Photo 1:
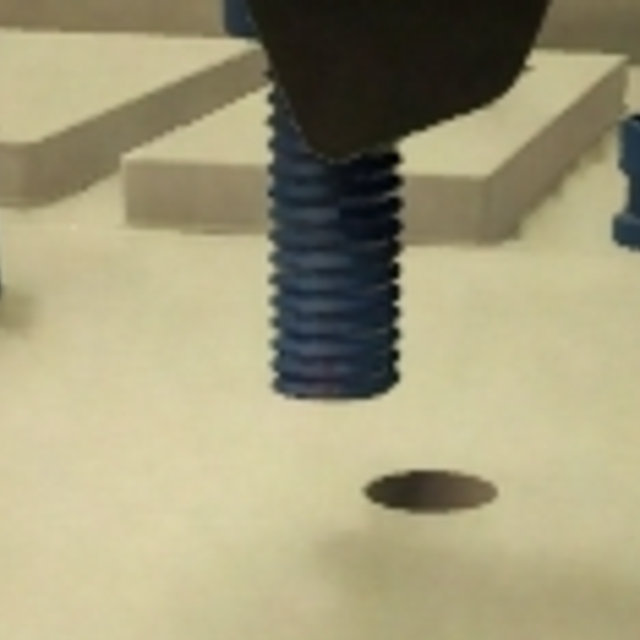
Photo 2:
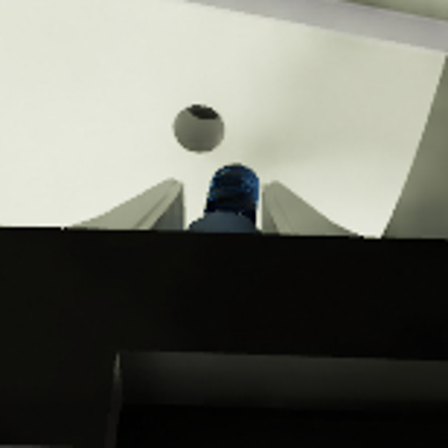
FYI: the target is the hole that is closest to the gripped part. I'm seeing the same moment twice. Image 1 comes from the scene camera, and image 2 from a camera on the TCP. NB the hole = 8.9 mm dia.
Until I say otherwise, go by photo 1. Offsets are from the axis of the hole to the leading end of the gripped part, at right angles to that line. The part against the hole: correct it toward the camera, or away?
away

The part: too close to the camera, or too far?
Too close

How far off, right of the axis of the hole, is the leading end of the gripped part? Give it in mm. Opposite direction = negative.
-6.2

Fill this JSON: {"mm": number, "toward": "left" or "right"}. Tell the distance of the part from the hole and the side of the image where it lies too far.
{"mm": 6.2, "toward": "left"}
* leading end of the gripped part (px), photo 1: (335, 386)
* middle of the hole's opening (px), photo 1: (431, 489)
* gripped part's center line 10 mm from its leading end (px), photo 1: (335, 219)
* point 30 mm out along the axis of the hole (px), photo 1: (435, 3)
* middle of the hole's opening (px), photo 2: (198, 129)
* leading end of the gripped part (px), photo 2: (235, 184)
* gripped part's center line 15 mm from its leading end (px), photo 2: (227, 231)
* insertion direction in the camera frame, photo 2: [0.08, -0.30, 0.95]
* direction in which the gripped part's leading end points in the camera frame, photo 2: [0.10, -0.29, 0.95]
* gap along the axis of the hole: 8.7 mm
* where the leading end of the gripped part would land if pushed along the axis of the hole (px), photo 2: (238, 160)
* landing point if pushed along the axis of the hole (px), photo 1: (337, 521)

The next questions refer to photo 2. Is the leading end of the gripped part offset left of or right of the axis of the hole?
right

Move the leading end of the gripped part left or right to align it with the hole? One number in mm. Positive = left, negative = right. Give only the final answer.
+7.8
